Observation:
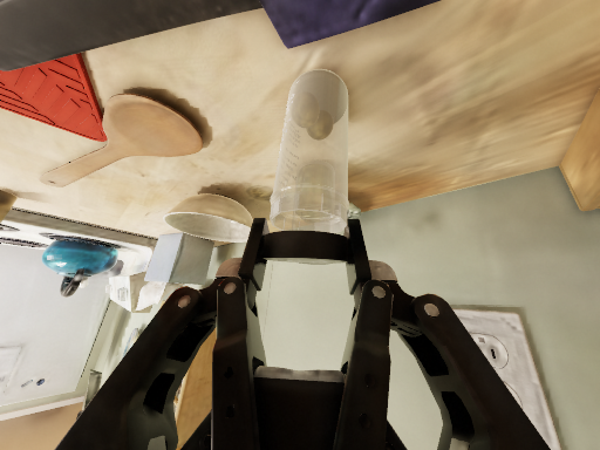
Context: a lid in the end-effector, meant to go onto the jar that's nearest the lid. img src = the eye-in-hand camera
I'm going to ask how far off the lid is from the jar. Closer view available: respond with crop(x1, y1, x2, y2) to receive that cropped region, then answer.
crop(250, 180, 400, 330)
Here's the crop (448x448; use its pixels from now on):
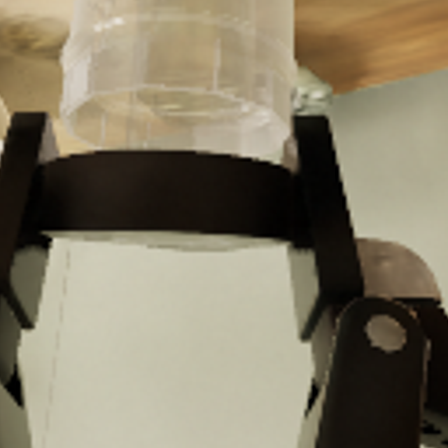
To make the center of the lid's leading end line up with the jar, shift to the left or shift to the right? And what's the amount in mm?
0 mm
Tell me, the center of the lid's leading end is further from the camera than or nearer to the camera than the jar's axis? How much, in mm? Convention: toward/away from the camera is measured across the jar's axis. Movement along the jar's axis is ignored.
8 mm further
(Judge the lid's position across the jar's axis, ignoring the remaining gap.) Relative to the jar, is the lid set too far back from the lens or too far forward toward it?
Too far back from the lens, 8 mm.
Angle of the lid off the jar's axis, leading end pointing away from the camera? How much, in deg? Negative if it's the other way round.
-6.6
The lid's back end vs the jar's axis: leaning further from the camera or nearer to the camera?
further
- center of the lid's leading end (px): (168, 174)
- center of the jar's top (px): (172, 134)
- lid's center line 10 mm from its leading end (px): (166, 223)
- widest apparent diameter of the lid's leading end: 249 px
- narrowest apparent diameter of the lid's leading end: 43 px
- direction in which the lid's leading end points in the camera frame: [0.04, -0.97, 0.24]
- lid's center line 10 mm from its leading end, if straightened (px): (165, 222)
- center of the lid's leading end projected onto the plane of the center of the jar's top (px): (170, 147)
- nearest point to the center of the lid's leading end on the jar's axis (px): (171, 162)
